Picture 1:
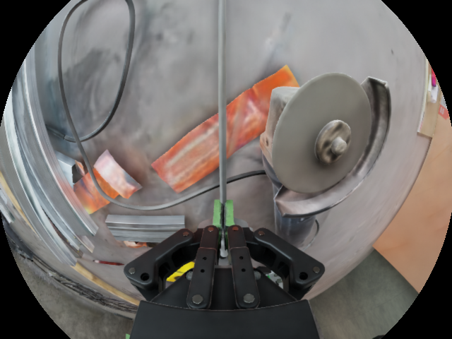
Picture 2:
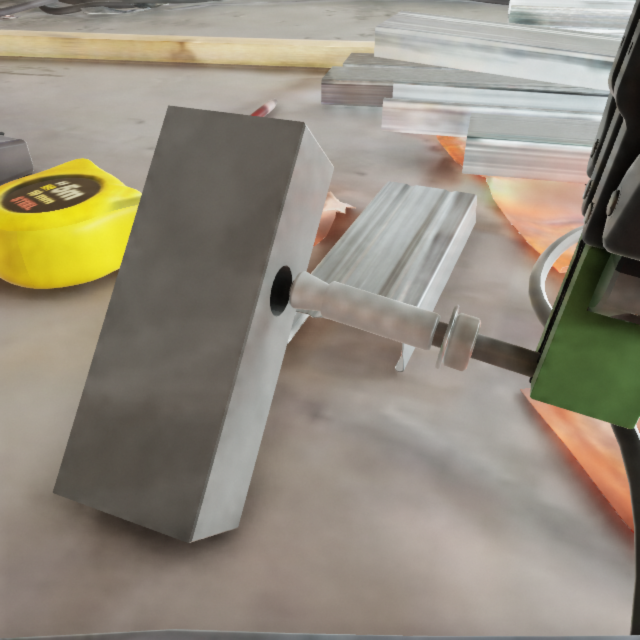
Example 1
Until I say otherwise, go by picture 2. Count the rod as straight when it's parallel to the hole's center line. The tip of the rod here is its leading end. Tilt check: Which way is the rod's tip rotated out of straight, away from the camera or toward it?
The tip is rotated 6° toward the camera.
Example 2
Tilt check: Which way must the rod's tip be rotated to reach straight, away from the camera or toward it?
The tip must be rotated 6° away from the camera.
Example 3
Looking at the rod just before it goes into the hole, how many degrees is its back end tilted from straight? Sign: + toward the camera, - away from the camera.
-6°
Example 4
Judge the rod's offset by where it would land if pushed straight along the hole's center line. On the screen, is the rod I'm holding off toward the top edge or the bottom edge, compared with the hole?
top
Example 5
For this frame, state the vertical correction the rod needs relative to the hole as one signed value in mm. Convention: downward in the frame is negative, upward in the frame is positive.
-1.5 mm
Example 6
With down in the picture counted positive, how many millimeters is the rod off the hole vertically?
-1.5 mm
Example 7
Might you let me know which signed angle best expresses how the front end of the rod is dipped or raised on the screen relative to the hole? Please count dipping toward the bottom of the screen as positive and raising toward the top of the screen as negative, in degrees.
-6°
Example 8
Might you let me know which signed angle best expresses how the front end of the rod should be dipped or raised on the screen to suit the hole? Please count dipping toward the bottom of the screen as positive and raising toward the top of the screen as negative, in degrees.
+6°
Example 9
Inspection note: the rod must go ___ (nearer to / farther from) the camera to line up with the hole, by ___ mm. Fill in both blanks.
Farther from, 2.7 mm
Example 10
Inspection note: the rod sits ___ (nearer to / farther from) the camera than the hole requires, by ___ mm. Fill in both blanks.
Nearer to, 2.7 mm
